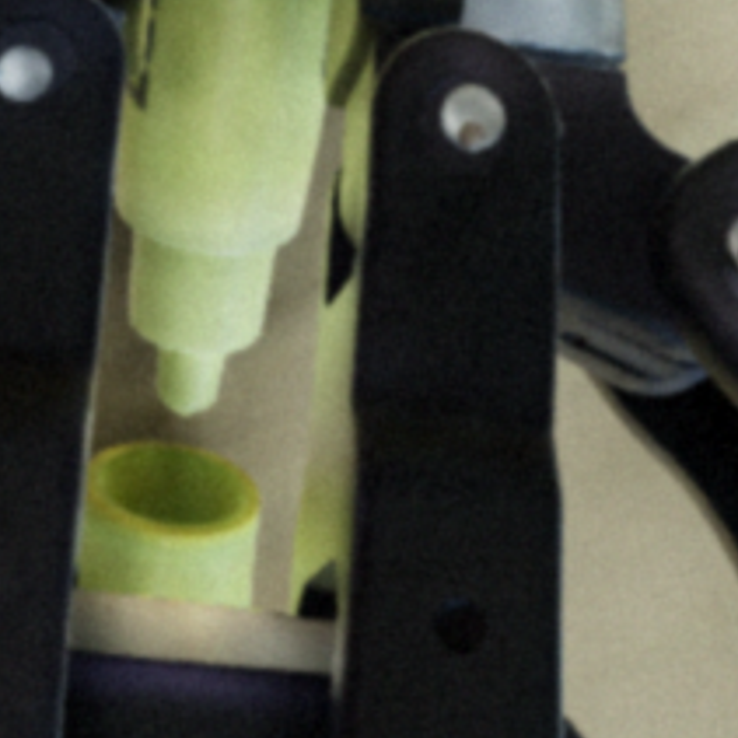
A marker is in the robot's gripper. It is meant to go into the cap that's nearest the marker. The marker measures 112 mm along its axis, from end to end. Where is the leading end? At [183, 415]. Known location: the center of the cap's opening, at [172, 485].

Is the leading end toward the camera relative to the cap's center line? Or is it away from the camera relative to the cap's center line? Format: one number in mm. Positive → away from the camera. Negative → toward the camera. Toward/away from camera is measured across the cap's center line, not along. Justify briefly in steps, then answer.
Leading end at [183, 415], cap at [172, 485]
Gap along the axis ≈ 5.4 mm
Pushed straight in, it lands at [175, 473]
Its miss has a component of 12.1 px away from the camera
Scale that way ≈ 5.68 px/mm
Offset = 12.1 / 5.68 = 2.1 mm
Answer: +2.1
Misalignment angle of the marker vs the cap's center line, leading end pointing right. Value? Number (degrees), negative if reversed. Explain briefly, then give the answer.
Leading end at [183, 415]
30 mm back along its center line: [222, 95]
If it were straight, that would be at [230, 87]
The difference has a component of 7.0 px left
At about 11.56 px/mm, that's 7.0 / 11.56 = 0.6 mm
Its rear end leans asin(0.6 / 30) = 1° that way, so its leading end points right
Answer: +1
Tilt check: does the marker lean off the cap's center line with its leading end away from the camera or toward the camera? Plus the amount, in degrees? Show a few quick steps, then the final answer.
Leading end at [183, 415]
30 mm back along its center line: [222, 95]
If it were straight, that would be at [230, 87]
The difference has a component of 7.5 px toward the camera
At about 3.23 px/mm, that's 7.5 / 3.23 = 2.3 mm
Its rear end leans asin(2.3 / 30) = 4° that way, so its leading end points away from the camera
Answer: 4° away
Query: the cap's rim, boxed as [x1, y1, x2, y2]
[99, 448, 244, 525]
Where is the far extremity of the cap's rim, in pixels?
[177, 450]
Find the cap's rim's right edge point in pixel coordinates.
[244, 496]
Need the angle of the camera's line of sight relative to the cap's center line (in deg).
62
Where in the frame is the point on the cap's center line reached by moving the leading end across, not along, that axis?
[180, 427]
